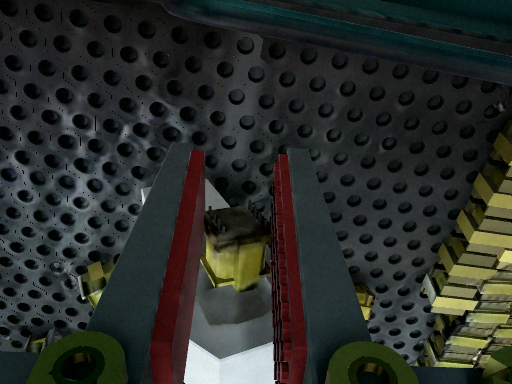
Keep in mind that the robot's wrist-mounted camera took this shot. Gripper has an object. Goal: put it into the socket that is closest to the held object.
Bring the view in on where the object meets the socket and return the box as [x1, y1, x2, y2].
[140, 154, 370, 384]
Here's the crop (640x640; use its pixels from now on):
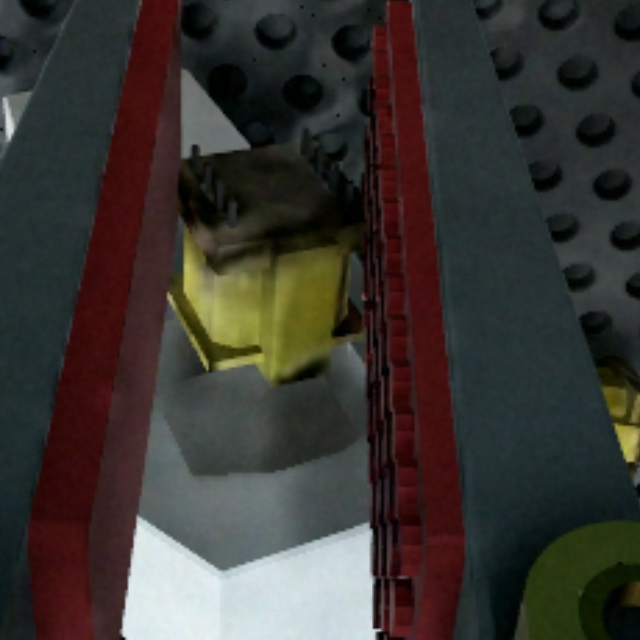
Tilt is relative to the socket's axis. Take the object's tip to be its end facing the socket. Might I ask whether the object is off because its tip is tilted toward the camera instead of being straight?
Yes
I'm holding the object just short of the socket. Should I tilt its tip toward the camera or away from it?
Away from the camera.
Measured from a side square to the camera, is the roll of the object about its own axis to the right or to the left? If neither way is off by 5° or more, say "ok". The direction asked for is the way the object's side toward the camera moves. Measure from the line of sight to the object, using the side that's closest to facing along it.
right
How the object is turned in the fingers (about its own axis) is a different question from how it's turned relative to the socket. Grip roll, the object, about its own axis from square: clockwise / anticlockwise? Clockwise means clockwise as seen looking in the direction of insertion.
anticlockwise
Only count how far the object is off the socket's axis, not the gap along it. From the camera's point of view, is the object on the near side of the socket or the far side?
The near side.
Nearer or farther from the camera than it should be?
nearer
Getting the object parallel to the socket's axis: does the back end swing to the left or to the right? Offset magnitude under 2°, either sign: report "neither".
neither
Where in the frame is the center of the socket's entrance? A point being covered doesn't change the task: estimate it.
(259, 377)
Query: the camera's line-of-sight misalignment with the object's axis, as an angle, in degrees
55
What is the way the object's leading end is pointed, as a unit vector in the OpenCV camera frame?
[-0.06, 0.89, 0.45]
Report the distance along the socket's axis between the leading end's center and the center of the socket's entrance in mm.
12.3 mm
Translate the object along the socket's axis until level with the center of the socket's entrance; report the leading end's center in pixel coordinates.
(260, 418)
